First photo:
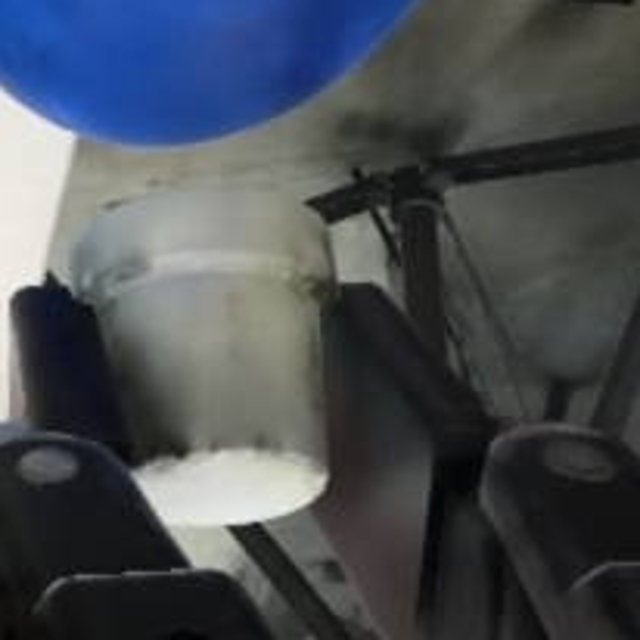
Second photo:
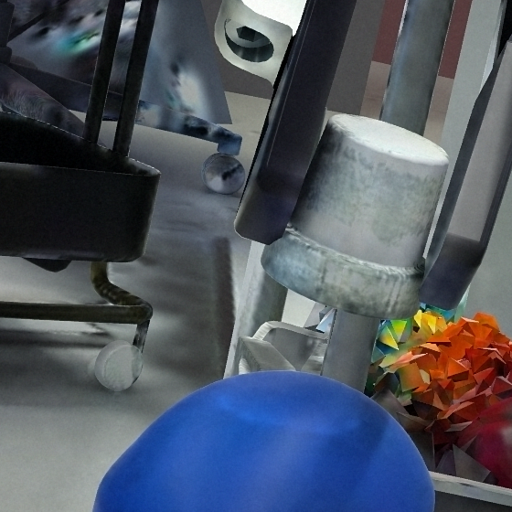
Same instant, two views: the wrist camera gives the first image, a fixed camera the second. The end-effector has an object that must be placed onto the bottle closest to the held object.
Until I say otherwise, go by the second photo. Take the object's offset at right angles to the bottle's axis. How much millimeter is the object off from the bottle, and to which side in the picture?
1.0 mm to the right
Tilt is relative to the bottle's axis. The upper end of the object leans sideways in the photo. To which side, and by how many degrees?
Right, 6.0°
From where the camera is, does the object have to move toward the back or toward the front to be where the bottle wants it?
back
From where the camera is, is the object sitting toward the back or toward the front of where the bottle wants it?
front
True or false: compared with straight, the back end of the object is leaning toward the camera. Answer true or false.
true
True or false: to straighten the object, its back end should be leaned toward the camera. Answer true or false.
false
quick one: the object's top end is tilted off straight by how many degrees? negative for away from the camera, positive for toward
+5.4°
